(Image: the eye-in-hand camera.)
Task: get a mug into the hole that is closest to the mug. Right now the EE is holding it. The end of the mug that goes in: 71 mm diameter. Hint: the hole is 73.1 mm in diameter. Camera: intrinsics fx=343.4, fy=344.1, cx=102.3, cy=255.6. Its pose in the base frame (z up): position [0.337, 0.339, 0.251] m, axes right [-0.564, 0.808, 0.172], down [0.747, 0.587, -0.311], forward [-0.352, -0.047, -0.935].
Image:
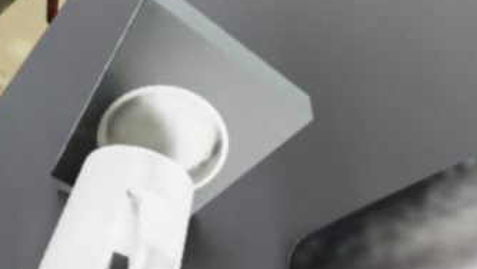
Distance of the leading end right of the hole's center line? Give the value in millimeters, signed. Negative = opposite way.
-8.4
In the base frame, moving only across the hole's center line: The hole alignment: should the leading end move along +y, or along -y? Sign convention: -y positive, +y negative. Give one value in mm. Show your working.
Move right ≈ 8.4 mm, along [-0.35, 0.92, 0.16]
Move farther from the camera ≈ -13.6 mm, along [0.16, 0.22, -0.96]
y: 8.4 × 0.92 + -13.6 × 0.22 = 4.7 mm
So: -4.7
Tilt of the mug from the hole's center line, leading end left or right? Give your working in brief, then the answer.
Leading end at (138, 178)
30 mm back along its center line: (125, 221)
If it were straight, that would be at (129, 213)
The difference has a component of 2.6 px left
At about 1.69 px/mm, that's 2.6 / 1.69 = 1.5 mm
Its back end leans asin(1.5 / 30) = 3° that way, so its leading end points right
So: right
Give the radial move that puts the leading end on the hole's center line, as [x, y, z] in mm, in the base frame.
[-5.1, 4.8, 14.4]
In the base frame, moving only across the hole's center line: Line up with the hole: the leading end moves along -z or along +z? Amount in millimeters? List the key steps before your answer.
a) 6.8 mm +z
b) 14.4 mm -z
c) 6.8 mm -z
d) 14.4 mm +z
Move right ≈ 8.4 mm, along [-0.35, 0.92, 0.16]
Move farther from the camera ≈ -13.6 mm, along [0.16, 0.22, -0.96]
z: 8.4 × 0.16 + -13.6 × -0.96 = 14.4 mm
So: d
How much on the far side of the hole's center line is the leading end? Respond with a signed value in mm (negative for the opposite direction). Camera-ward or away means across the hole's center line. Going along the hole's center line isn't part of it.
13.6
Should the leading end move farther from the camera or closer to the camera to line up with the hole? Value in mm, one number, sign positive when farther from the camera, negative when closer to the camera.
-13.6
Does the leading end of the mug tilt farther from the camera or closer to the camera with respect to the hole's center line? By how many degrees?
closer, 18°
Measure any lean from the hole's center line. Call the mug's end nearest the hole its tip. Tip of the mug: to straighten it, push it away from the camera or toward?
Away
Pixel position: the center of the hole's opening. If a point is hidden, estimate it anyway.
(159, 148)
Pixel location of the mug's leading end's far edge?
(134, 201)
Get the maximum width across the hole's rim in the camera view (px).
121 px
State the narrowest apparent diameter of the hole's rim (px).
101 px
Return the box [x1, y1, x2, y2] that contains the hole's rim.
[102, 91, 222, 192]
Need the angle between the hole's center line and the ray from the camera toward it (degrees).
38°
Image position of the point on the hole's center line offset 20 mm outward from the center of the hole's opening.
(154, 170)
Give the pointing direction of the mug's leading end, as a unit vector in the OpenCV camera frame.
[0.29, -0.92, 0.26]
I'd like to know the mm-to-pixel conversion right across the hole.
1.6
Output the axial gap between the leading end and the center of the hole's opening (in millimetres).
14.7 mm
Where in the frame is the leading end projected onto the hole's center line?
(156, 164)
